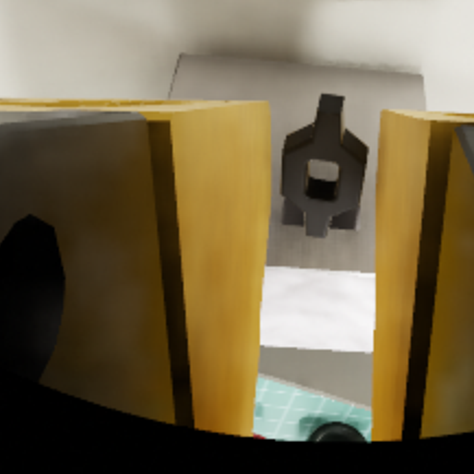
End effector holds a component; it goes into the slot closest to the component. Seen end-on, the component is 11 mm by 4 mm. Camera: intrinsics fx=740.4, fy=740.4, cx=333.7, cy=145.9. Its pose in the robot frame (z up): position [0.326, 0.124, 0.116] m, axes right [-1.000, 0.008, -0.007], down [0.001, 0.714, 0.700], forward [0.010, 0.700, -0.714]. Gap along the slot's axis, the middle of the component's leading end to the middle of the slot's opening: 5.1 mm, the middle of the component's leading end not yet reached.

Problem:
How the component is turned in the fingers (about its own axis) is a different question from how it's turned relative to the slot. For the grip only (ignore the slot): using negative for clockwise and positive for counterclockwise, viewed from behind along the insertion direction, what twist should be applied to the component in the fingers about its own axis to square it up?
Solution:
5.5°

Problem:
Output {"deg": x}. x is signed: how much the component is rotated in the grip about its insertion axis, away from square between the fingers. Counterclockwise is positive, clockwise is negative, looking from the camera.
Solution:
{"deg": -5.5}

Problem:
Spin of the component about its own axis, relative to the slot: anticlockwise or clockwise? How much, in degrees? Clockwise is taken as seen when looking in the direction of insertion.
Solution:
clockwise, 6.5 deg

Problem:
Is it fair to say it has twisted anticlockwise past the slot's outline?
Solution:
No

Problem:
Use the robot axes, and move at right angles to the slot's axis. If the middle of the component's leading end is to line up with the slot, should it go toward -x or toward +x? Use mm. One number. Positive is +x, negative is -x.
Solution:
-1

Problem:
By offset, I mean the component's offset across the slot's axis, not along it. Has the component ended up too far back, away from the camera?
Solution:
No

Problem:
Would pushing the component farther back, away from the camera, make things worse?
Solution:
No

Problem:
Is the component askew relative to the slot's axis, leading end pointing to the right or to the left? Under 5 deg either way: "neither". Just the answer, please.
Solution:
neither

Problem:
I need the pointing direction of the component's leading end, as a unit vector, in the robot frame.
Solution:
[0.09, 1.00, 0.01]

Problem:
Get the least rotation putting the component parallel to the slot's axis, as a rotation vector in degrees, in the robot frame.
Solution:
[0, 0, -1]

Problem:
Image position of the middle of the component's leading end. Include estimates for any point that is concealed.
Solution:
(317, 228)

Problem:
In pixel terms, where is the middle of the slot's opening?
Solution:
(321, 214)

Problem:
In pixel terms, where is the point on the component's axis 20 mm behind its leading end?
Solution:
(328, 126)

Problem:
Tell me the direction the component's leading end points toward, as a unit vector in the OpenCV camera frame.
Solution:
[-0.09, 0.72, 0.69]

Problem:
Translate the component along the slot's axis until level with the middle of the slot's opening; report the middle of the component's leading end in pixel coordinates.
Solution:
(314, 249)

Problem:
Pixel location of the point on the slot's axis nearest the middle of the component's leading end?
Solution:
(324, 192)

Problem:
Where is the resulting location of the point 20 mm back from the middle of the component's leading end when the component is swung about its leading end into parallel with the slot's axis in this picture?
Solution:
(330, 127)
